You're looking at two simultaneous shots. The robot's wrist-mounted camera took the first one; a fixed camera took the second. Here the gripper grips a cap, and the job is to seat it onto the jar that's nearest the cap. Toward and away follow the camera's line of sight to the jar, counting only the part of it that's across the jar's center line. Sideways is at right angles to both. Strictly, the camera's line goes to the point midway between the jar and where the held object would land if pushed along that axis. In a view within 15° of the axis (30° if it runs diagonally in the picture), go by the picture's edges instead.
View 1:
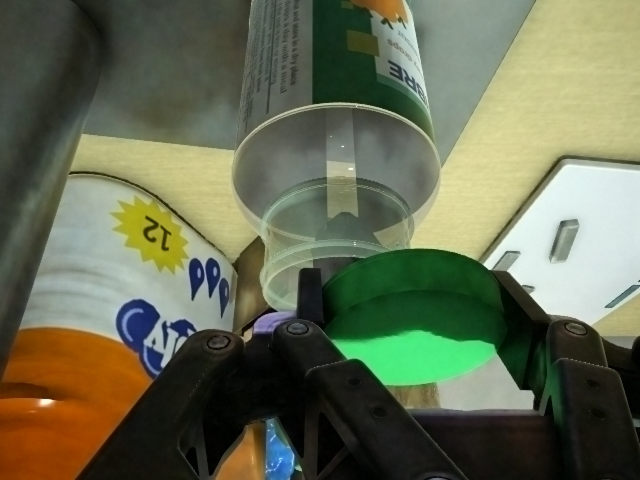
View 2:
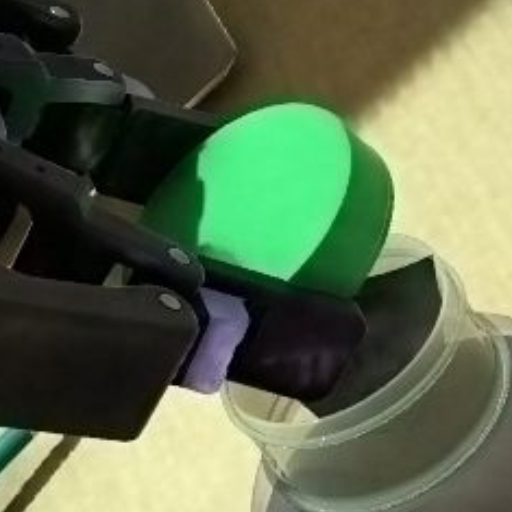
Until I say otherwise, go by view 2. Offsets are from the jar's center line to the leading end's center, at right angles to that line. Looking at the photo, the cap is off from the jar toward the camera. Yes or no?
No

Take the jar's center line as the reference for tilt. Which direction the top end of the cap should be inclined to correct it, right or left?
It should be inclined to the right.

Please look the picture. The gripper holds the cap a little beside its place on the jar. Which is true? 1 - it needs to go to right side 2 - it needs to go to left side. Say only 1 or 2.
1
